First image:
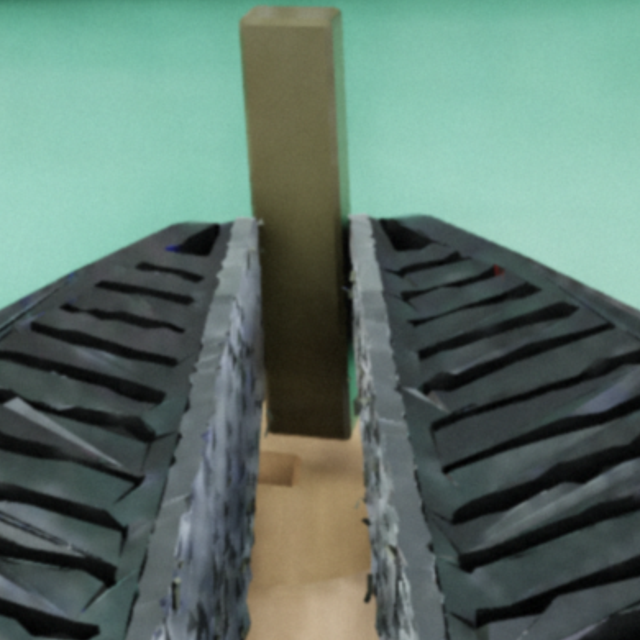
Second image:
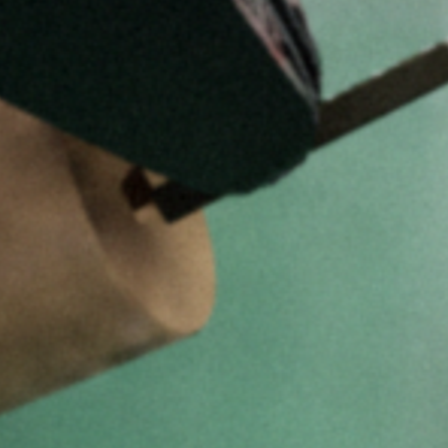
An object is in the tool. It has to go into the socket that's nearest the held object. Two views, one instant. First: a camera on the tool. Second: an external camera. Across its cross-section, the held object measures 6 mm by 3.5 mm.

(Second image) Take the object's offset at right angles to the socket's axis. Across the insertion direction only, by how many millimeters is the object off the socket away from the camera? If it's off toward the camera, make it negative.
-3.7 mm
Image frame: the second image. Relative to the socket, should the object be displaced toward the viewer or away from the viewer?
Away from the viewer
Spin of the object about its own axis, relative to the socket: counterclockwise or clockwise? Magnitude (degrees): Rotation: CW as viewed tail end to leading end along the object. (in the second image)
clockwise, 11°
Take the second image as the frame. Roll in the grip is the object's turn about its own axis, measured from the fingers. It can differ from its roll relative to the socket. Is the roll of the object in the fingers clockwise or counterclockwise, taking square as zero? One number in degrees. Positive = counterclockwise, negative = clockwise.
-14
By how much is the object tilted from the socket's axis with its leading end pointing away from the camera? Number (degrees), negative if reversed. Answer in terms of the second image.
-8
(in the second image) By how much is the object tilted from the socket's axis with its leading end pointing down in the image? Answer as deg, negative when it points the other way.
+4
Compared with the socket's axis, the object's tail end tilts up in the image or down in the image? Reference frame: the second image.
up
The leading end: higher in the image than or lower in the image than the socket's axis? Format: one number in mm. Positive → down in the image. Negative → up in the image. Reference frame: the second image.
+1.8
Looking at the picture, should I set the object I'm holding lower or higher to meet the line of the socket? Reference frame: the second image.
higher
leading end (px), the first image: (313, 427)
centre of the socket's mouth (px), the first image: (252, 465)
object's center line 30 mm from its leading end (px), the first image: (290, 11)
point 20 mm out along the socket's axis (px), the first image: (278, 200)
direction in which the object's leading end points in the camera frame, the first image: [0.04, 0.94, 0.35]
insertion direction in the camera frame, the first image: [-0.11, 0.94, 0.32]
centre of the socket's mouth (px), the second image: (139, 193)
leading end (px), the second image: (163, 204)
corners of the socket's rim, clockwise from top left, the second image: (137, 159), (159, 199), (142, 227), (119, 186)
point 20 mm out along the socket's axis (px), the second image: (334, 110)
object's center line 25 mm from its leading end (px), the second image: (410, 79)
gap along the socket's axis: 3.1 mm
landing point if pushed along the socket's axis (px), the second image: (133, 217)
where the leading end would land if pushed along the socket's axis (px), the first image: (309, 465)
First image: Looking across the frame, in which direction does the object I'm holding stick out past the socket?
To the right.
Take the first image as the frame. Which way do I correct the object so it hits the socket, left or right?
left
